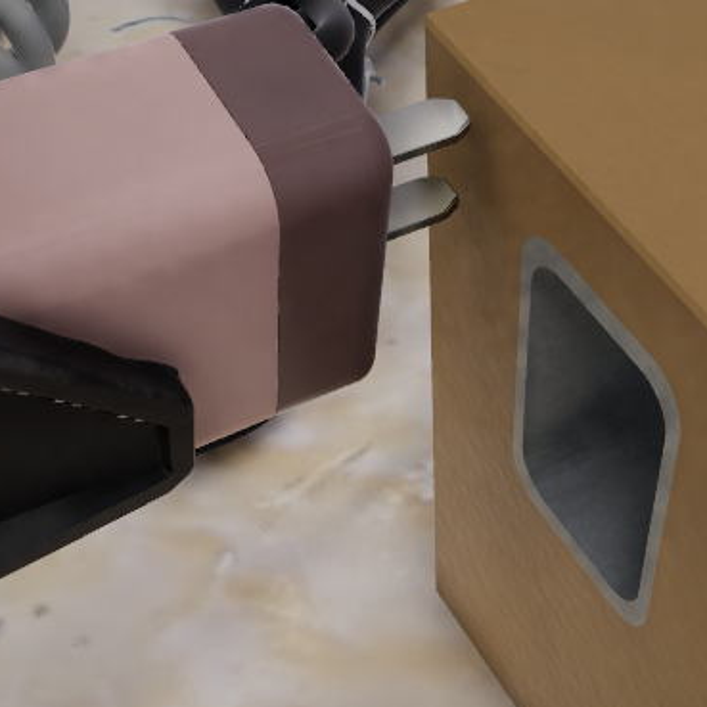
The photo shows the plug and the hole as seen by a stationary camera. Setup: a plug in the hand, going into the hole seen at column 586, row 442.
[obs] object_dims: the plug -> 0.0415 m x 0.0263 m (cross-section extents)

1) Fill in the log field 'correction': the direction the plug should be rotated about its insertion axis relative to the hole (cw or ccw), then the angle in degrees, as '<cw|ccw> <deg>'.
ccw 7

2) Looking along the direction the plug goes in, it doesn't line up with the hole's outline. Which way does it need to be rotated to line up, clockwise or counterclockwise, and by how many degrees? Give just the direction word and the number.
counterclockwise 7

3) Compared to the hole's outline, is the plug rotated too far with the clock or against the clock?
with

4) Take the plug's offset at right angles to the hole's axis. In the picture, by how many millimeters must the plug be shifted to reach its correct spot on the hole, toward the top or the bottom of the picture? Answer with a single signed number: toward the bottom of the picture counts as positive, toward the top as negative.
+37.0 mm

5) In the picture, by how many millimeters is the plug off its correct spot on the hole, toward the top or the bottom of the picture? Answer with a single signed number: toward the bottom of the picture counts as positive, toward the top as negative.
-37.0 mm

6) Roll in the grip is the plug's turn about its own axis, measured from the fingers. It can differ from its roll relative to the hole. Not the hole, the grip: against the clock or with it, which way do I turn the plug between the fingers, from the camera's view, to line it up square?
against

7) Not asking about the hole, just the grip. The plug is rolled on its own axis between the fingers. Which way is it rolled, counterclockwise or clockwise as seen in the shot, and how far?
Clockwise, 5°

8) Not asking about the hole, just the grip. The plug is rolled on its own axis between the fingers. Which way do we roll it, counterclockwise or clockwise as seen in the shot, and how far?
Counterclockwise, 5°

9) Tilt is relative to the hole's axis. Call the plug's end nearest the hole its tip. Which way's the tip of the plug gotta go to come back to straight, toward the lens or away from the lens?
Toward

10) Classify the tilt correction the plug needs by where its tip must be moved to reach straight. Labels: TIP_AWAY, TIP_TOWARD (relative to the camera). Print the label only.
TIP_TOWARD

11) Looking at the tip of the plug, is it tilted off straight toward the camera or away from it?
Away
